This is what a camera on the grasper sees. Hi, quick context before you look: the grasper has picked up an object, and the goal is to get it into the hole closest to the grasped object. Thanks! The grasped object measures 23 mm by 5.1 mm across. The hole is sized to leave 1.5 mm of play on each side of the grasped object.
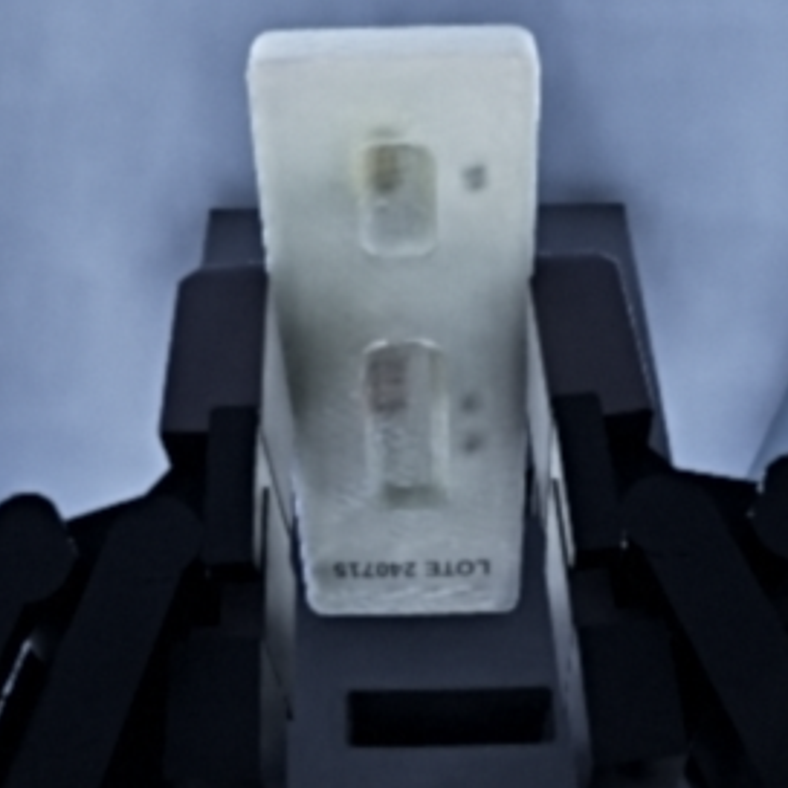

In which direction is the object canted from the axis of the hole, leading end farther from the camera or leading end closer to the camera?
closer
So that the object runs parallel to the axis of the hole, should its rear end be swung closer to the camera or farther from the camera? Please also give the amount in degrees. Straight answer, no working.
closer, 10 degrees
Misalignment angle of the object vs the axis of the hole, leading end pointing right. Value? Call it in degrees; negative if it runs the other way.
1
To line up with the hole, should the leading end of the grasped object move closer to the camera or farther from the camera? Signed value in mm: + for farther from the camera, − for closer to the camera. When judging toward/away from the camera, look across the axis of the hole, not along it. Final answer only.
-5.1
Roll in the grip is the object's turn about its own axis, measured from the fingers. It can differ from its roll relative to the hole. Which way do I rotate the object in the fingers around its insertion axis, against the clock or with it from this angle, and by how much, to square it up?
Against the clock, 2°
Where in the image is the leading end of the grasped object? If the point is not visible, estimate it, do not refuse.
(413, 598)
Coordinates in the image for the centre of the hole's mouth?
(450, 717)
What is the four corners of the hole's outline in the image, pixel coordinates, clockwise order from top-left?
(345, 690), (552, 685), (556, 742), (344, 747)
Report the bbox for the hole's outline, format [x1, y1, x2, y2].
[344, 685, 556, 747]
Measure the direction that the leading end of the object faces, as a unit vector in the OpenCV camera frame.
[0.03, 0.86, 0.51]
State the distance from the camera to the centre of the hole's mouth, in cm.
16.1 cm
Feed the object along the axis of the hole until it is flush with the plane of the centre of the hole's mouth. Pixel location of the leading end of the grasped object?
(414, 680)
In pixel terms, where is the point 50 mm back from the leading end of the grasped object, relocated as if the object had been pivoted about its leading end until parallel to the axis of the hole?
(411, 300)
